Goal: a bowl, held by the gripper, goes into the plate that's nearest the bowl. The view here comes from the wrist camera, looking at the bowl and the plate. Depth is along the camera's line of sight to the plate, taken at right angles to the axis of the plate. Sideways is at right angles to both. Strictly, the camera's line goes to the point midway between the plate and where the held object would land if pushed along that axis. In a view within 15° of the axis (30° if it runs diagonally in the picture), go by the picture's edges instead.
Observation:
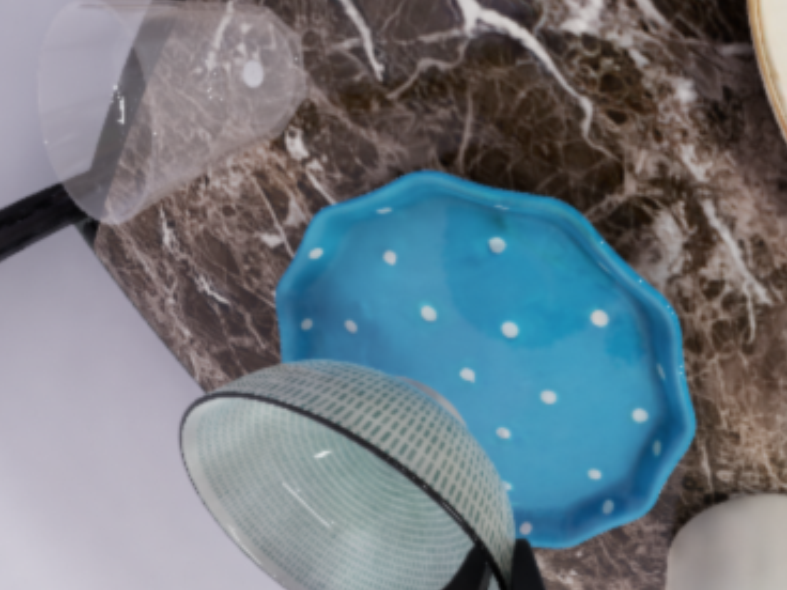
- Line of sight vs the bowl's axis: 50 degrees
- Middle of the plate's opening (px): (458, 402)
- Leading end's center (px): (412, 426)
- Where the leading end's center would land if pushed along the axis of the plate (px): (454, 366)
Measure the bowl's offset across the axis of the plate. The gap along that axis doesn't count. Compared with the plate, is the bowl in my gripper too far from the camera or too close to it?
It's too close to the camera.
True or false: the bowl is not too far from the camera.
True
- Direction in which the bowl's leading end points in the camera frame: [0.42, -0.52, 0.74]
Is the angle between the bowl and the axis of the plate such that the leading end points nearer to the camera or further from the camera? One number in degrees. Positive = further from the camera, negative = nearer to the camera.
-1
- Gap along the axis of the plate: 40.1 mm
